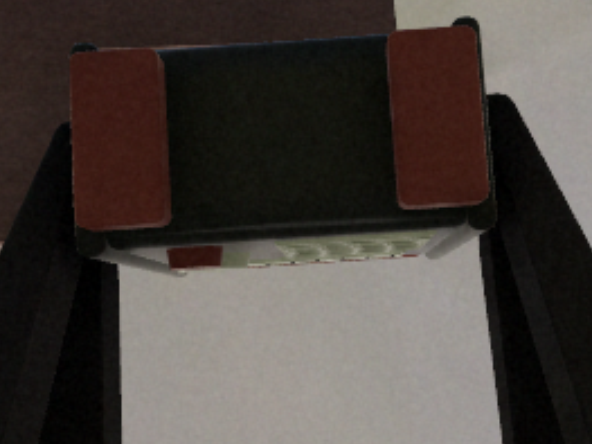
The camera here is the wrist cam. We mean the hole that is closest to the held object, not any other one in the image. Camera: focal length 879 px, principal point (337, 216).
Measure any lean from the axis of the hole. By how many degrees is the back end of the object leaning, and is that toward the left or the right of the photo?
11°, toward the left.
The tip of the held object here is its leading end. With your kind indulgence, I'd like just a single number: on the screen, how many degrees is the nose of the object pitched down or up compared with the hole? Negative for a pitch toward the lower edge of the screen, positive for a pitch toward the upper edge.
+2°
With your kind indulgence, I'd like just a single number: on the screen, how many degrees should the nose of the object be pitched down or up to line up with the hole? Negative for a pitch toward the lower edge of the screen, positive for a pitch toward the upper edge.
-2°
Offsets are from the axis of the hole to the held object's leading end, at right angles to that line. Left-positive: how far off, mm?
-16.7 mm
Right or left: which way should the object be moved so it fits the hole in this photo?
left
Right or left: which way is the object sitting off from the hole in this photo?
right
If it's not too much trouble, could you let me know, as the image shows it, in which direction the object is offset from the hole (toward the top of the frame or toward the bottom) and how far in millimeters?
Toward the bottom of the frame, 21.1 mm
